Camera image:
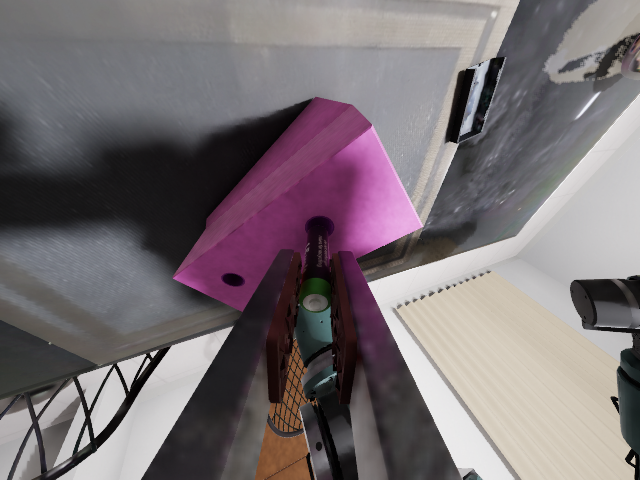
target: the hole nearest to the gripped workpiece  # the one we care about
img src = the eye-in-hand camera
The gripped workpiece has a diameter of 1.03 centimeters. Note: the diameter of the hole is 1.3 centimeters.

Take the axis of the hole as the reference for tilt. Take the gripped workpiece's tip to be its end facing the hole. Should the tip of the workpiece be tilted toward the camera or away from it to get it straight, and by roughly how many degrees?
Toward the camera, 11°
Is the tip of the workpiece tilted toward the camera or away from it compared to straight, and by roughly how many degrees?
Away from the camera, 11°
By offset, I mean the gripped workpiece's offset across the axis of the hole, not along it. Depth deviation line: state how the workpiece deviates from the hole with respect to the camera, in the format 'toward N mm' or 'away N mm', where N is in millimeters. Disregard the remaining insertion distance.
away 1.6 mm
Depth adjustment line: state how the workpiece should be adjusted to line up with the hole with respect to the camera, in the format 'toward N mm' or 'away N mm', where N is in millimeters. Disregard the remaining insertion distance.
toward 1.6 mm
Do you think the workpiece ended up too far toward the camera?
No
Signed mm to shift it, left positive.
-1.0 mm
